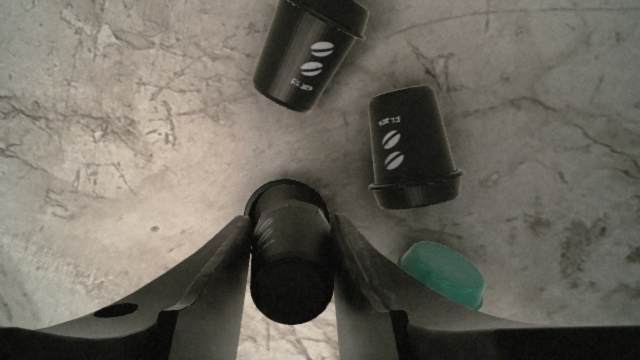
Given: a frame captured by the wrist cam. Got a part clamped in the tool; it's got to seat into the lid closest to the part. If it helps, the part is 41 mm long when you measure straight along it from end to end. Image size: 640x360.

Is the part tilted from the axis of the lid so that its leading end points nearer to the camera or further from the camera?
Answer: Nearer
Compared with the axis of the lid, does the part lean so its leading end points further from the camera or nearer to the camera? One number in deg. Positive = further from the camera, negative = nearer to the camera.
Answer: -3.2
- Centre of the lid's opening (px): x=286, y=221
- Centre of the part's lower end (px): x=293, y=234
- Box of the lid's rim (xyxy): [248, 184, 324, 257]
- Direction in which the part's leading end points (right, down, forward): [-0.05, -0.30, 0.95]
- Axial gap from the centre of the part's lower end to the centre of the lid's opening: 10 mm
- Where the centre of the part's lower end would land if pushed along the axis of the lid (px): x=295, y=226
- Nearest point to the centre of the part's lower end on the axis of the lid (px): x=283, y=230
